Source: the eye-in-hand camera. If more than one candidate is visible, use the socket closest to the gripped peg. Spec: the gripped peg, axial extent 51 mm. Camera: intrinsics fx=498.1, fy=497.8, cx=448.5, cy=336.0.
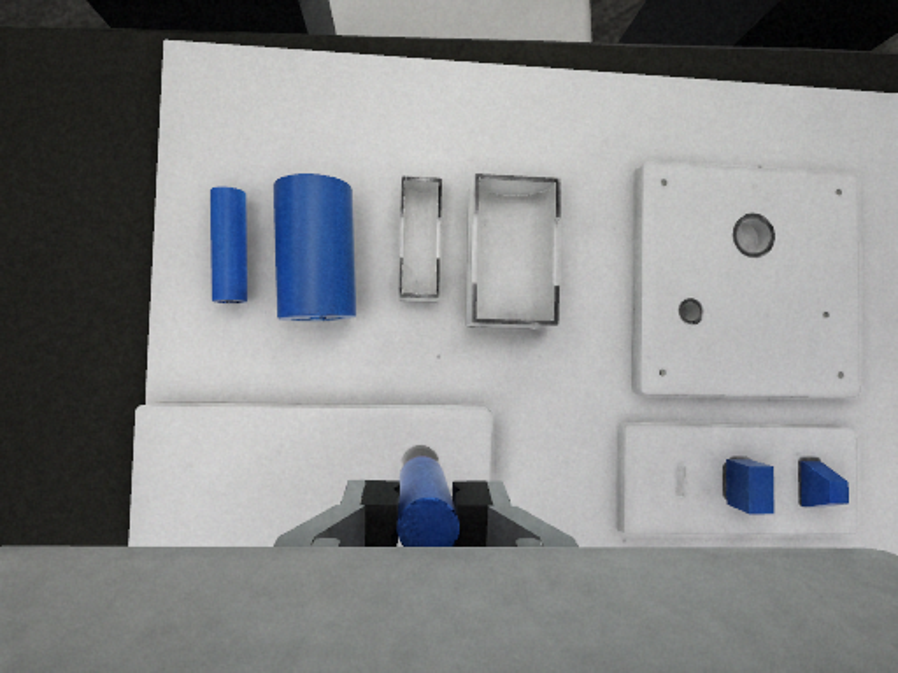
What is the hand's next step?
Move the gripped peg 1 mm to the right and 4 mm toward the bottom of the picture. Then guide it straight in.
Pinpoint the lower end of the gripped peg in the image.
(421, 478)
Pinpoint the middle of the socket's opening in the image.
(420, 464)
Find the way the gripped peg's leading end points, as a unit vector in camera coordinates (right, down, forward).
[-0.09, 0.03, 1.00]
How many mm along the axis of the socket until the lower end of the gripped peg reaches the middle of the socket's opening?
Can't tell exactly from nearly end-on: probably 24 to 47 mm. A side view would settle it.
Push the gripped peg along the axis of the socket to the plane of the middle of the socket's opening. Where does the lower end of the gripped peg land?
(418, 455)
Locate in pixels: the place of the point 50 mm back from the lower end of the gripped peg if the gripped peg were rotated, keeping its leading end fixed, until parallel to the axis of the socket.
(428, 525)
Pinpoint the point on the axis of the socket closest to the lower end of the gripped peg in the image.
(423, 489)
